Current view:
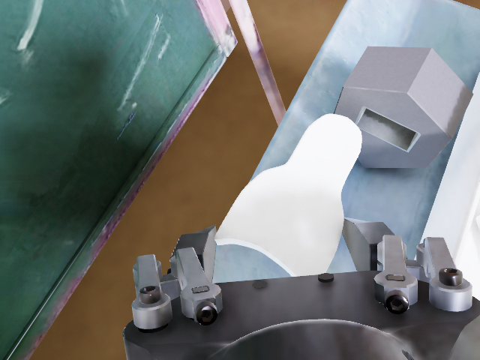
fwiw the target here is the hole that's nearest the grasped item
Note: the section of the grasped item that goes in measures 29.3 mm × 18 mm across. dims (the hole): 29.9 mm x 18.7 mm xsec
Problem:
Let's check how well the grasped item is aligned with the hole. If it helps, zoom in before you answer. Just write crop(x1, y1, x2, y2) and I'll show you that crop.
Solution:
crop(200, 30, 480, 310)
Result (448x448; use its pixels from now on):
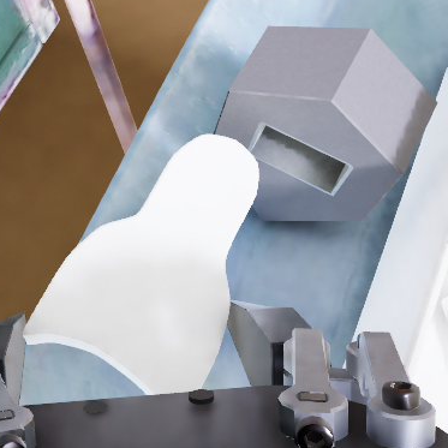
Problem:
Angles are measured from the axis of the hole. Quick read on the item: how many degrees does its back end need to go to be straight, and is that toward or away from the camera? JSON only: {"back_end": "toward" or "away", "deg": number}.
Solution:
{"back_end": "toward", "deg": 8}
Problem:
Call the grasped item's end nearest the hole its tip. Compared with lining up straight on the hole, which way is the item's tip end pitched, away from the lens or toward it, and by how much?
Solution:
Toward the lens, 8°
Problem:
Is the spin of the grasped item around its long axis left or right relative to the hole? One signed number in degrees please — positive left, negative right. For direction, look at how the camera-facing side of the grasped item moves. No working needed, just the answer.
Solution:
-1
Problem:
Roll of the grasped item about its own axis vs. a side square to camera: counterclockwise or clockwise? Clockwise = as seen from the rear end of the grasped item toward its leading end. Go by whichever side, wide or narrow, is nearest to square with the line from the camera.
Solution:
Counterclockwise
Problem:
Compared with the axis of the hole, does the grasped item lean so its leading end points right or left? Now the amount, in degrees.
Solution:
0°
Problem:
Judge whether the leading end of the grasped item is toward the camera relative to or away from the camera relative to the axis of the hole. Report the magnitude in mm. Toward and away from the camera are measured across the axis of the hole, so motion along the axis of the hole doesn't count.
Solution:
Toward, 0.8 mm
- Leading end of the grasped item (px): [231, 149]
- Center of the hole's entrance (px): [297, 159]
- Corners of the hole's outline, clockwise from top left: [263, 123], [350, 166], [330, 193], [249, 153]
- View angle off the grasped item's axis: 65°
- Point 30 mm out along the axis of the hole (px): [258, 230]
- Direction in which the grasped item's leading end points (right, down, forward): [0.52, -0.83, 0.22]
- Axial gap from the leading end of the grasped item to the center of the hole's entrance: 9.0 mm
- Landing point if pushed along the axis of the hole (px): [242, 129]
